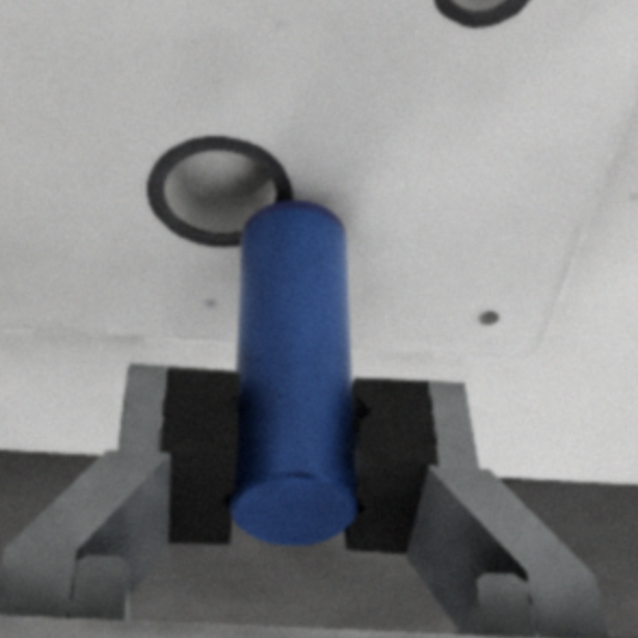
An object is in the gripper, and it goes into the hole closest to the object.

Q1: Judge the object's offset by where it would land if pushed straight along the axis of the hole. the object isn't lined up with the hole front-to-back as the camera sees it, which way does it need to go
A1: forward, toward the camera
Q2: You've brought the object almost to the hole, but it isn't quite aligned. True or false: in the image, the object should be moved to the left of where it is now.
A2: True
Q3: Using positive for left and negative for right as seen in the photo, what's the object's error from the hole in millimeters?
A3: -11.3 mm
